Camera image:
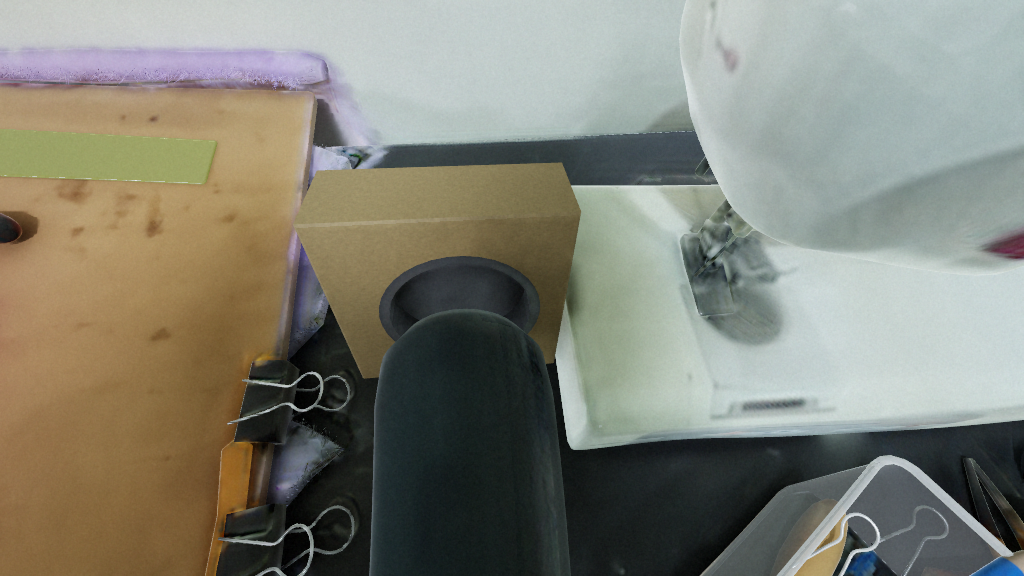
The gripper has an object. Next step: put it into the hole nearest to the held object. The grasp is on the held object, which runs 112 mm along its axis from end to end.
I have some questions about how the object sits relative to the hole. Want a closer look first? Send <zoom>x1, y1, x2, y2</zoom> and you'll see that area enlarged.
<zoom>240, 46, 770, 576</zoom>
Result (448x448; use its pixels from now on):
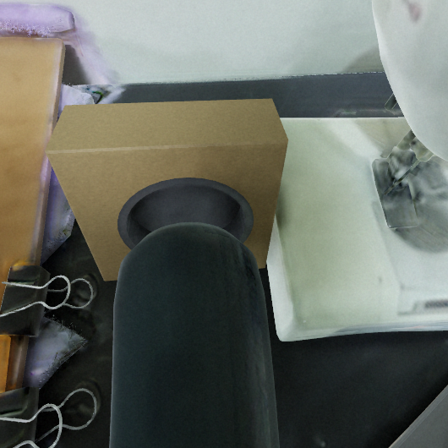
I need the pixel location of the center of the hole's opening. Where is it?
[187, 227]
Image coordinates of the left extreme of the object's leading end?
[135, 256]
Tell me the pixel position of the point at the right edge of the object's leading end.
[240, 251]
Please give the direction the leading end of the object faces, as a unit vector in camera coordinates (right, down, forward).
[-0.10, -0.72, 0.69]
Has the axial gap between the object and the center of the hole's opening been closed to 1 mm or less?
no
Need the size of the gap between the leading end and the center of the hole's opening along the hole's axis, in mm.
19.0 mm
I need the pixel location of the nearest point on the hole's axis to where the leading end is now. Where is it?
[188, 263]
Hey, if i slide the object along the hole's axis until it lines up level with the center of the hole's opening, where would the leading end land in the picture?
[187, 218]
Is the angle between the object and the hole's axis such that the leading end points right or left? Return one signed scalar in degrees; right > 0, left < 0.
1
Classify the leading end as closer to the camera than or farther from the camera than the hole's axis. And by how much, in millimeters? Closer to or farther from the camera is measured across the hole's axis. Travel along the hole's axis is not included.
closer, 6.3 mm
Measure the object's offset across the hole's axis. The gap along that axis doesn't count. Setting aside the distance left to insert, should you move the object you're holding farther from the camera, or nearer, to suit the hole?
Farther
